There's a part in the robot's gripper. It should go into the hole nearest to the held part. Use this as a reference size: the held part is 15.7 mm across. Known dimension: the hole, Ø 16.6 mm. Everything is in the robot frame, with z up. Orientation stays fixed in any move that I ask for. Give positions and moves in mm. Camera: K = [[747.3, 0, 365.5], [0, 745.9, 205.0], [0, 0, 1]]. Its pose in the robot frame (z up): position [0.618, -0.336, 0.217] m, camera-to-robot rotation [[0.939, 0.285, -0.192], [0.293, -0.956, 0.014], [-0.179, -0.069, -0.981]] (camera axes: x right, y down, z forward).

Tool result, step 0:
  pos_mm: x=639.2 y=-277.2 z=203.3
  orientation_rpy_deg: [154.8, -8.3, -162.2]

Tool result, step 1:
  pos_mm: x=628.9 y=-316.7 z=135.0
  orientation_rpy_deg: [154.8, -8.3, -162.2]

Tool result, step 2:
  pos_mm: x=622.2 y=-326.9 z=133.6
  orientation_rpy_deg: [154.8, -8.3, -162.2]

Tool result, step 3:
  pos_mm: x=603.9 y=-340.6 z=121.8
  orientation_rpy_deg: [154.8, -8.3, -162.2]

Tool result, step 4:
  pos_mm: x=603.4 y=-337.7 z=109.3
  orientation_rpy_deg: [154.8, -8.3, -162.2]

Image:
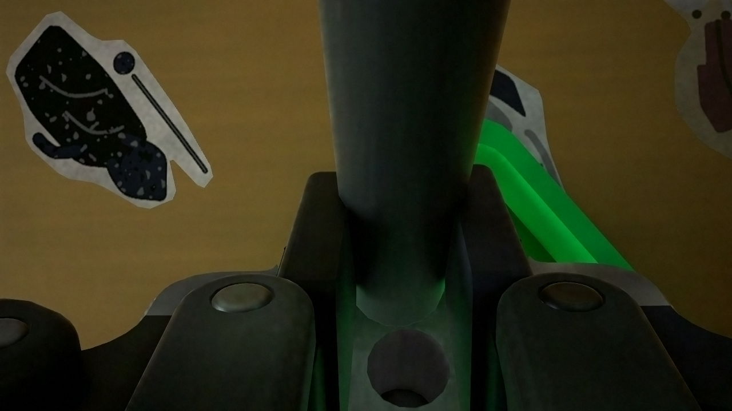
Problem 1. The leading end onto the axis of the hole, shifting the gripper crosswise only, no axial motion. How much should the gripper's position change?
x=3.9 y=-0.6 z=0.3
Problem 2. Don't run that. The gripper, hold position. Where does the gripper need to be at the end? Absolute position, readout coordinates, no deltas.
x=603.4 y=-337.7 z=109.3
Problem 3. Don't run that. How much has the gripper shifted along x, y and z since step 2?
x=-18.8 y=-10.8 z=-24.3
